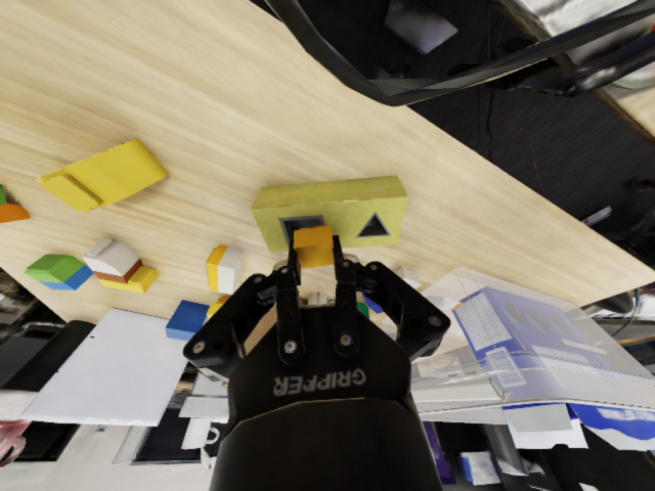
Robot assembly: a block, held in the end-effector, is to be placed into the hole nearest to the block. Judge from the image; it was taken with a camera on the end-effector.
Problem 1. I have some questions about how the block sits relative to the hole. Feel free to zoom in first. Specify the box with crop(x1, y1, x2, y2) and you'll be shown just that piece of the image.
crop(270, 180, 390, 300)
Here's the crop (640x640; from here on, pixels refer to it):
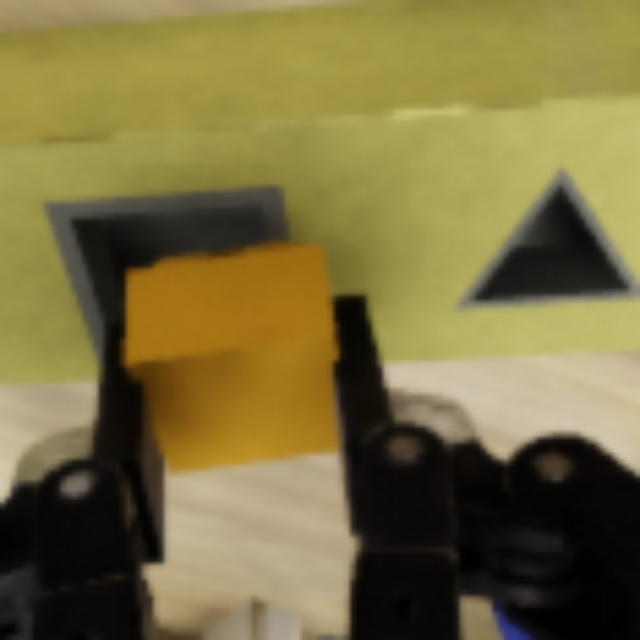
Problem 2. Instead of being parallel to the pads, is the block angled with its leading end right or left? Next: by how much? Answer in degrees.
0°
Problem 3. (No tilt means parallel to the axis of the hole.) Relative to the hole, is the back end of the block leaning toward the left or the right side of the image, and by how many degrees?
Toward the right side, 7 degrees
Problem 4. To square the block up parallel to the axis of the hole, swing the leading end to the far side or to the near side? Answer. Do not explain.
far side
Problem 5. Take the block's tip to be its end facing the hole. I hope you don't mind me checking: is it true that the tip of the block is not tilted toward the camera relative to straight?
No
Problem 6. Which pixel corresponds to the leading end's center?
(239, 300)
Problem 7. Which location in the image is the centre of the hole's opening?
(183, 285)
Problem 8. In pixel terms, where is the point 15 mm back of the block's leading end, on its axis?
(243, 367)
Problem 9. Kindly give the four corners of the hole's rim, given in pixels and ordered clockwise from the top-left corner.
(69, 218), (263, 204), (285, 345), (114, 355)
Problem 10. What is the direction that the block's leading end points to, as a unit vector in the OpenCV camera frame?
[-0.09, -0.78, 0.62]
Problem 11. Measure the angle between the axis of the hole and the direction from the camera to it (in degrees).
42
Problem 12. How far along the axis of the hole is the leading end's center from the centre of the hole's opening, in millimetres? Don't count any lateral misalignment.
2.9 mm
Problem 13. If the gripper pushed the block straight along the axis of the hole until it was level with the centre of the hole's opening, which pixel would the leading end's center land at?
(240, 289)
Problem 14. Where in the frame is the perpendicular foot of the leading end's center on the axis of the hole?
(181, 296)
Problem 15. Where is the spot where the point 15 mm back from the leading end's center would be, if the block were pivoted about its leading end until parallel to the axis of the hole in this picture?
(233, 361)
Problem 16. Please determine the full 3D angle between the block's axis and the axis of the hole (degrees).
9
